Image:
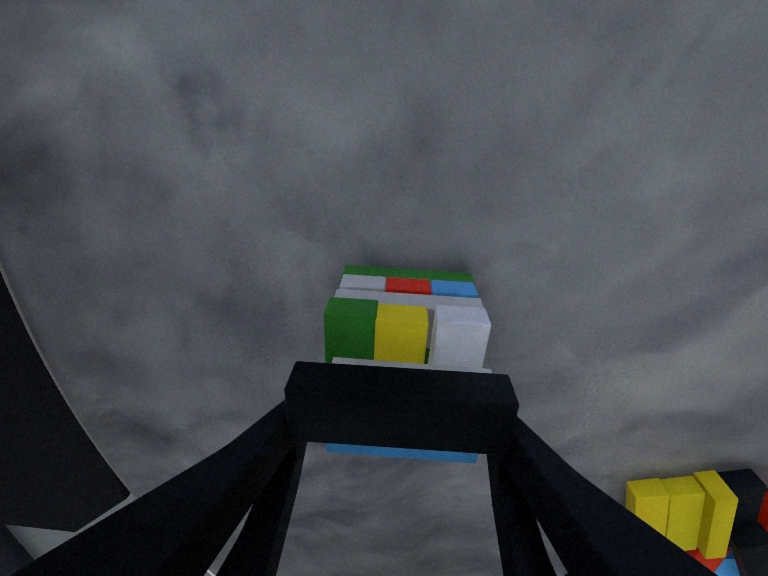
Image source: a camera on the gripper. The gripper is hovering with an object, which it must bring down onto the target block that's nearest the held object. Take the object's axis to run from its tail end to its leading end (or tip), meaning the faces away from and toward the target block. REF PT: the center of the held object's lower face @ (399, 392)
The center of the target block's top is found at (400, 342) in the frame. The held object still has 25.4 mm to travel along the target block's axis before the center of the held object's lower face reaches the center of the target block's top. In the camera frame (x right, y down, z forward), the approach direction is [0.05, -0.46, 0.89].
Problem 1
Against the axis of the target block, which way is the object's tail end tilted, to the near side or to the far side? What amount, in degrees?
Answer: 0 degrees
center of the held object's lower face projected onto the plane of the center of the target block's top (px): (400, 334)
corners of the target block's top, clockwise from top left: (374, 318), (430, 322), (425, 364), (372, 360)
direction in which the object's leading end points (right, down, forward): [0.05, -0.46, 0.89]
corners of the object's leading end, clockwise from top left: (295, 359), (509, 373), (497, 422), (299, 409)
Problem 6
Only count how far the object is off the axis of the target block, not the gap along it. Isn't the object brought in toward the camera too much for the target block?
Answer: Yes
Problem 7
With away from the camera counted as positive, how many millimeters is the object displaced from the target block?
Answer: -3 mm
